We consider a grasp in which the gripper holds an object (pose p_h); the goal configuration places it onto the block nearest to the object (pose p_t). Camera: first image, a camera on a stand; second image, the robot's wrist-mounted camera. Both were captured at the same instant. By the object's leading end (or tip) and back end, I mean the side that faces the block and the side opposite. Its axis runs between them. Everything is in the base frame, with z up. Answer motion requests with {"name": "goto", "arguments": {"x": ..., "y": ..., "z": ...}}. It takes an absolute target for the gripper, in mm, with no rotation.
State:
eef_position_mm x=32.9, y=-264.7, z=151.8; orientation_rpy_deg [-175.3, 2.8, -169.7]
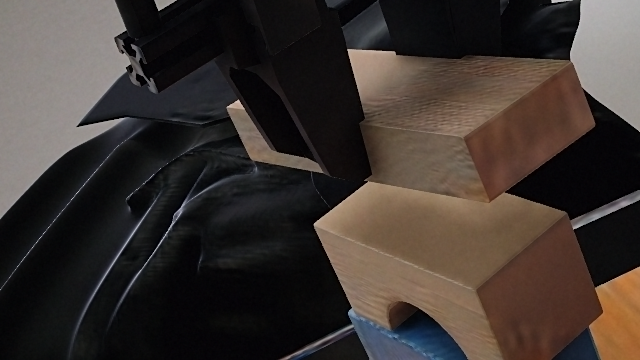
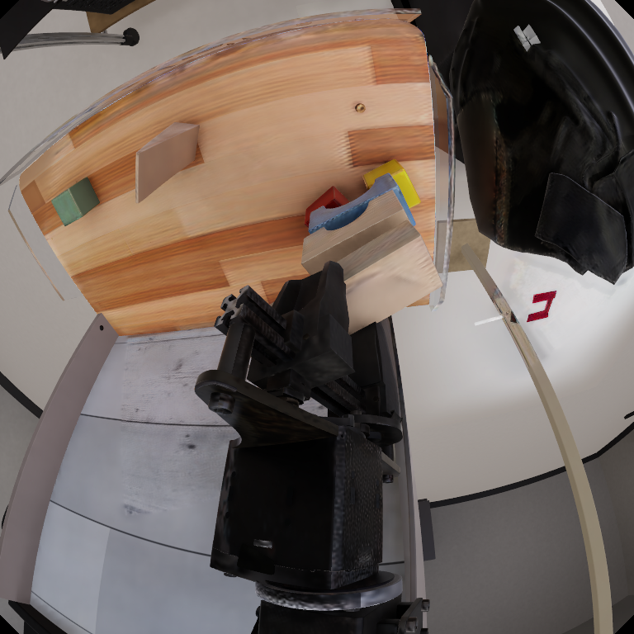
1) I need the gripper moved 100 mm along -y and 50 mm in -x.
{"name": "goto", "arguments": {"x": -17.1, "y": -364.7, "z": 151.8}}
